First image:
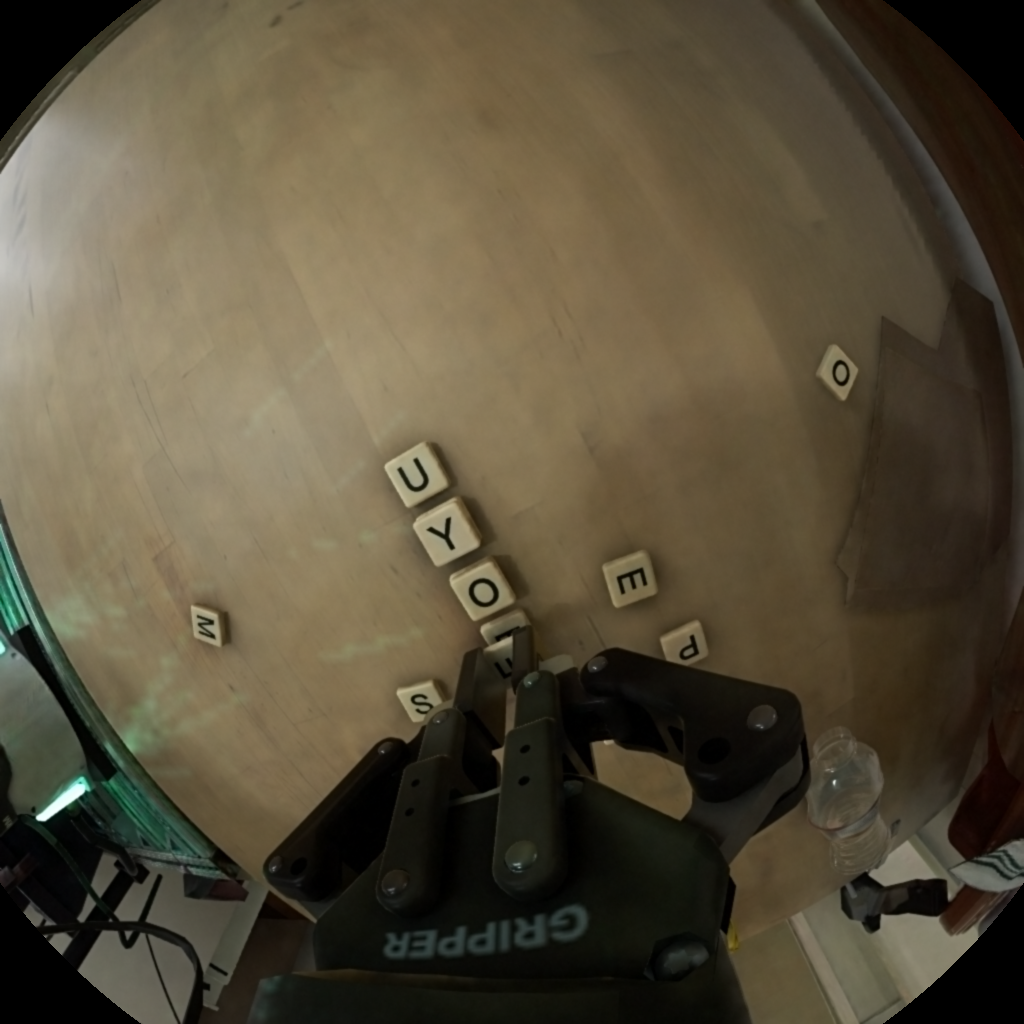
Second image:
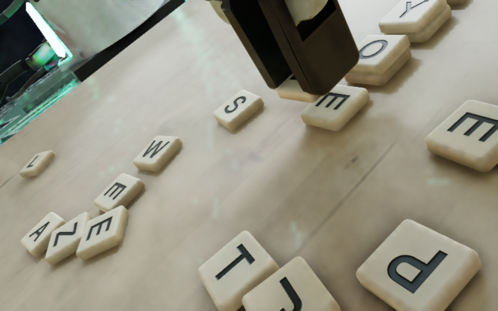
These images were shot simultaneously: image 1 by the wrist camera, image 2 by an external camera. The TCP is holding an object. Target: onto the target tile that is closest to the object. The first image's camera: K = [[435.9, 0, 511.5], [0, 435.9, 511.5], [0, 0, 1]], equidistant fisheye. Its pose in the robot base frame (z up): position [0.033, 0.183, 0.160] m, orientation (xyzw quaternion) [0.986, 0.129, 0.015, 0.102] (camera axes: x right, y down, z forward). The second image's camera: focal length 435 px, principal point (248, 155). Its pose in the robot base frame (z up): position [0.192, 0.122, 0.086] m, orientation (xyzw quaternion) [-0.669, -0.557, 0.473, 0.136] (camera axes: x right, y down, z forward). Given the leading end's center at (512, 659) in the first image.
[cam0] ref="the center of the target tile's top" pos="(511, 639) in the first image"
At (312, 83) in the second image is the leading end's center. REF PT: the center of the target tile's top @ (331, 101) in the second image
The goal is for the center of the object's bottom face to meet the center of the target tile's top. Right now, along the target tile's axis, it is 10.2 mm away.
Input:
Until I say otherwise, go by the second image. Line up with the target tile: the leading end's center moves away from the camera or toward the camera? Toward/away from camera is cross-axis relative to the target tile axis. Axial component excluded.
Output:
away
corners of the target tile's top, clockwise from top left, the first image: (478, 630), (521, 611), (542, 648), (501, 666)
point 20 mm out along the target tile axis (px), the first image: (511, 666)
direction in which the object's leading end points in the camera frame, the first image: [0.01, -0.20, 0.98]
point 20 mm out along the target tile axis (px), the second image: (308, 55)
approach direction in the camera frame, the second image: [0.48, 0.71, 0.52]
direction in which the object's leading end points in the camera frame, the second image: [0.48, 0.72, 0.51]
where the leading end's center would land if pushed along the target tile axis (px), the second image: (324, 106)
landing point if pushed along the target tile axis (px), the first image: (512, 646)
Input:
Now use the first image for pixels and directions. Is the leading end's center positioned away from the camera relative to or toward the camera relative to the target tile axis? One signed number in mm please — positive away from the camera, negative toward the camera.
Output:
3.1
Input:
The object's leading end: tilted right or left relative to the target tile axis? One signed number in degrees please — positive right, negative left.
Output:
1
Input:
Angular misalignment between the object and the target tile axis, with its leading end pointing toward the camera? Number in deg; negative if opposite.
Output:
0
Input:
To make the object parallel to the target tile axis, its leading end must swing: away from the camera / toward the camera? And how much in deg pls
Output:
0°
